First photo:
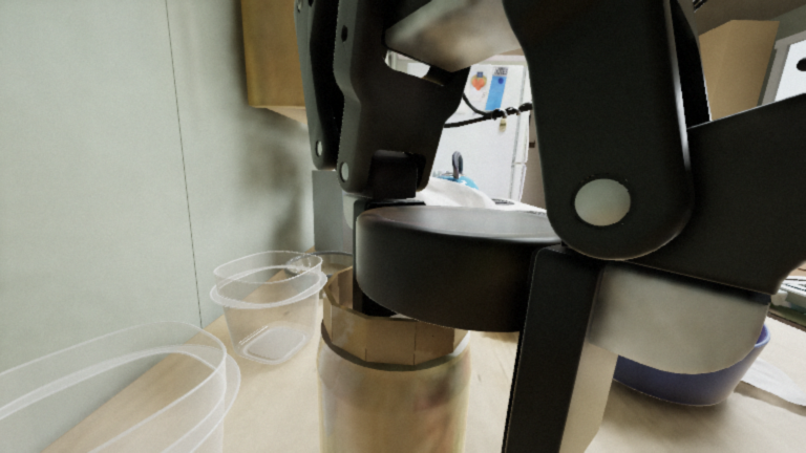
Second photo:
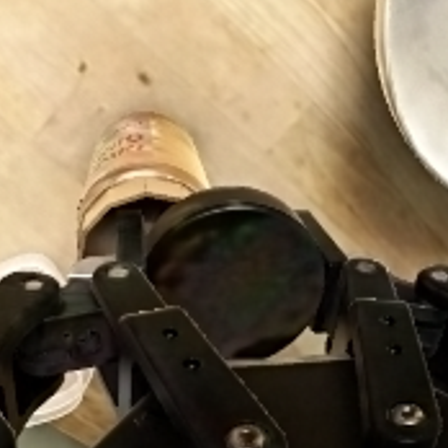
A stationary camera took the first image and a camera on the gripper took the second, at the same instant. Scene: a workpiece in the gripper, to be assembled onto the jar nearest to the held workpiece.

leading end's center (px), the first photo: (459, 277)
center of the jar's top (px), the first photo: (398, 283)
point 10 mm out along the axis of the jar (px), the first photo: (399, 250)
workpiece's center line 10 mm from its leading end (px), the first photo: (461, 236)
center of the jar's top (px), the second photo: (150, 260)
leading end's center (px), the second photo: (226, 266)
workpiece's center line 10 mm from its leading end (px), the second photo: (232, 285)
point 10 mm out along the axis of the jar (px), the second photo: (152, 278)
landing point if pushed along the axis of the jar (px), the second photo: (222, 253)
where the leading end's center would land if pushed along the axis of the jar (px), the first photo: (456, 309)
